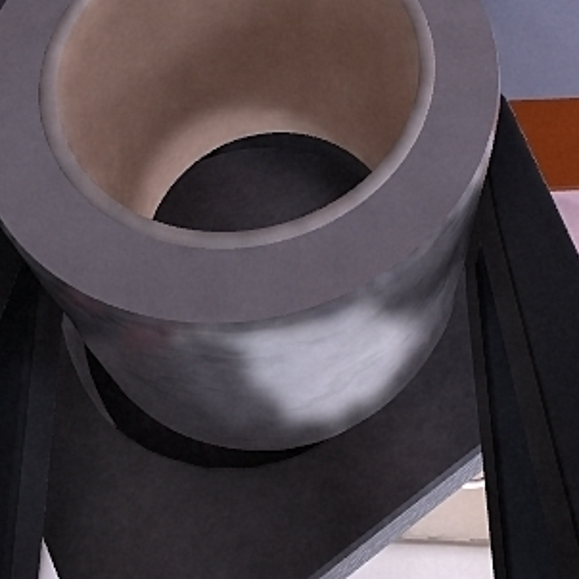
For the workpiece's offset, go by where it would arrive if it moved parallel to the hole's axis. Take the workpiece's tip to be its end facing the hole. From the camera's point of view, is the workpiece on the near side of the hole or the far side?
The near side.
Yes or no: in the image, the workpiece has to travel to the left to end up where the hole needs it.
Yes
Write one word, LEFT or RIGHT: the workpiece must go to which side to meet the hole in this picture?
LEFT
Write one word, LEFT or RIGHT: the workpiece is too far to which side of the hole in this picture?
RIGHT
